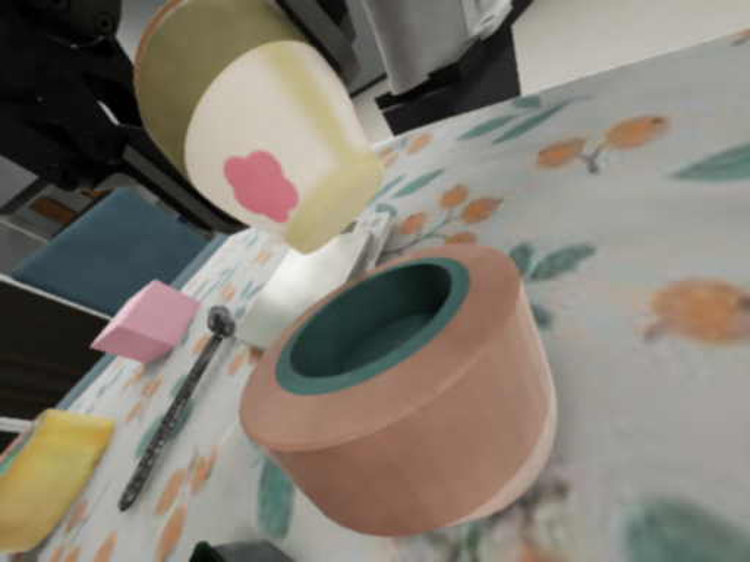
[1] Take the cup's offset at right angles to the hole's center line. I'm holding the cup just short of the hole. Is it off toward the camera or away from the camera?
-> It's off away from the camera.

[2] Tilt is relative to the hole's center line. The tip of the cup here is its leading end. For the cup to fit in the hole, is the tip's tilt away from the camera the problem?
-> No

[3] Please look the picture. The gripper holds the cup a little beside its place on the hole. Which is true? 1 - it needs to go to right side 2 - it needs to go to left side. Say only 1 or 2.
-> 2

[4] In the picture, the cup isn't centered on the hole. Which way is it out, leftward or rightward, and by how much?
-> Rightward, 8.8 mm

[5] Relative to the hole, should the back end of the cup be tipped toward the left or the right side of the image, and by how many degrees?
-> Toward the right side, 15 degrees

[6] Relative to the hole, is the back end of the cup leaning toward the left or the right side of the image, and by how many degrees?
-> Toward the left side, 15 degrees
